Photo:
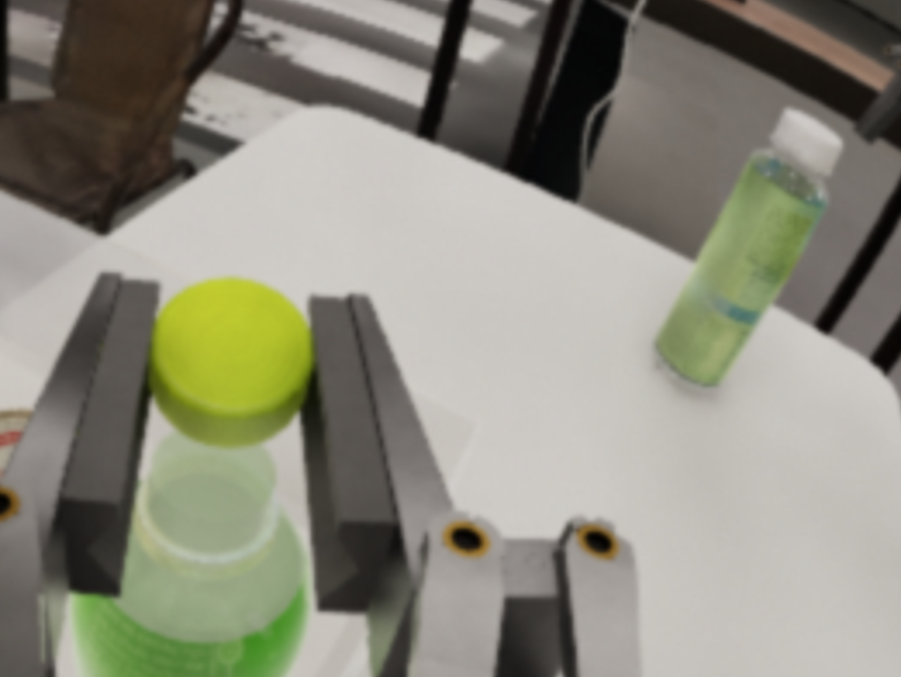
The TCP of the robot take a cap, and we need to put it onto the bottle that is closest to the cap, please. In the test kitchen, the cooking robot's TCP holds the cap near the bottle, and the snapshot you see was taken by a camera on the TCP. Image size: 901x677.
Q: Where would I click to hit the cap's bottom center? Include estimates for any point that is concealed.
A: (228, 375)
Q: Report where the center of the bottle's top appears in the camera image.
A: (214, 469)
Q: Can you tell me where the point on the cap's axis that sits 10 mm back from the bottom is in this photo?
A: (232, 349)
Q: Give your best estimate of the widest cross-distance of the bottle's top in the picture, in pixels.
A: 126 px
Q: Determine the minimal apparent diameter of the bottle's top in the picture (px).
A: 97 px
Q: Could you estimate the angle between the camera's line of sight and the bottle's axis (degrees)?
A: 39°
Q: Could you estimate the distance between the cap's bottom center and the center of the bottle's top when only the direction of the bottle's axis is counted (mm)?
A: 18.7 mm
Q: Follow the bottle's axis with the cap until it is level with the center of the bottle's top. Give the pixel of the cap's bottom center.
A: (217, 439)
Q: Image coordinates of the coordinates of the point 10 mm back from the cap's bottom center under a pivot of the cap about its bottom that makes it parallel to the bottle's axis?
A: (234, 336)
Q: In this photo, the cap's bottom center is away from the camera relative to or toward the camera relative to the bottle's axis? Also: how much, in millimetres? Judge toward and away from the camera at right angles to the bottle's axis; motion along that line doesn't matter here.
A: Away, 8.3 mm
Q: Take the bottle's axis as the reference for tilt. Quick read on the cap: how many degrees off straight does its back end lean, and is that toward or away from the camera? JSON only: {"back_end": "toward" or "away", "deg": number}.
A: {"back_end": "toward", "deg": 17}
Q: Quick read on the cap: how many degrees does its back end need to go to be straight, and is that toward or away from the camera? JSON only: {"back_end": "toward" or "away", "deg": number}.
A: {"back_end": "away", "deg": 17}
